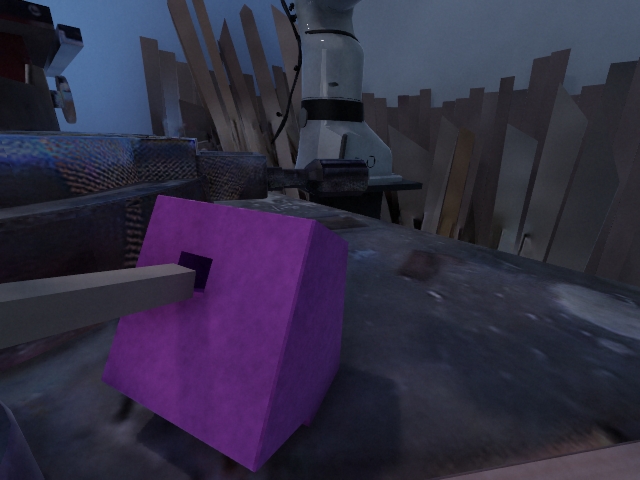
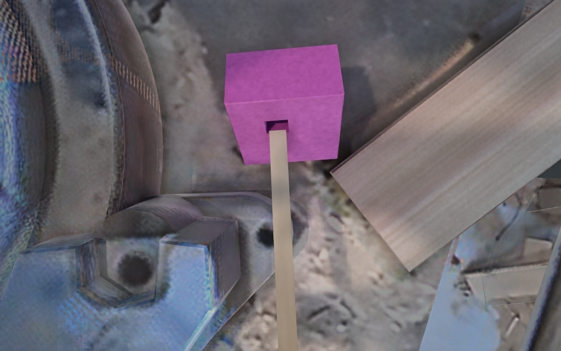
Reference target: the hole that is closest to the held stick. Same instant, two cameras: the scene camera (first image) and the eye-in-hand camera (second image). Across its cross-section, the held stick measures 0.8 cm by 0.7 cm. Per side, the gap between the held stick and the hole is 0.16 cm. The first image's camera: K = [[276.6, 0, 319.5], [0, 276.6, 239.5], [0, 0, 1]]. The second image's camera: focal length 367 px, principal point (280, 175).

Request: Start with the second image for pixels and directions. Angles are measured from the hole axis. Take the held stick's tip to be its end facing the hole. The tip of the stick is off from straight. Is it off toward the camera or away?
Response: toward

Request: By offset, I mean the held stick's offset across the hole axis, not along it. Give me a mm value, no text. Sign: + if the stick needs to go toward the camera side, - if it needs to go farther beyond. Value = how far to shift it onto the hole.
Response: 1.8
